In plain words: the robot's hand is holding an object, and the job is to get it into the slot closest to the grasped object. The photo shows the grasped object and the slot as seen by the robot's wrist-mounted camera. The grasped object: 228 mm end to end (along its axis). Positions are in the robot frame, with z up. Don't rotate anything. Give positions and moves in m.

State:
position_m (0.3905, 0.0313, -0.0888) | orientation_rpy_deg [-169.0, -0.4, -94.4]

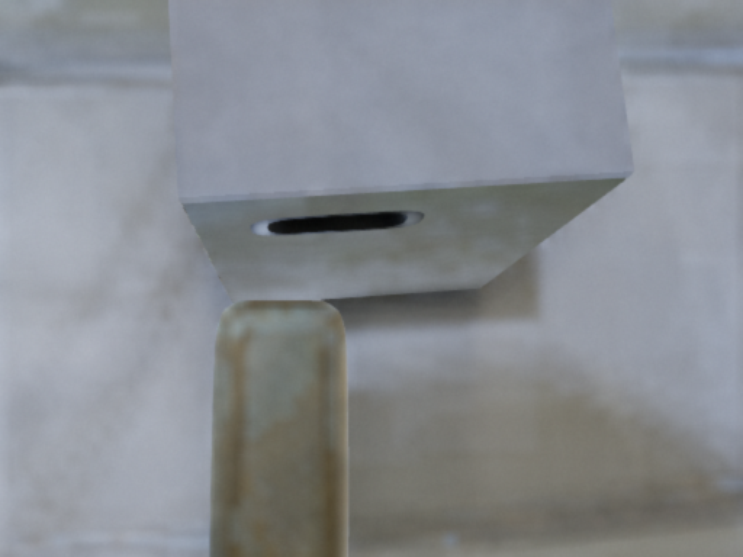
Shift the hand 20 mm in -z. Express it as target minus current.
(0.0000, 0.0000, -0.0200)
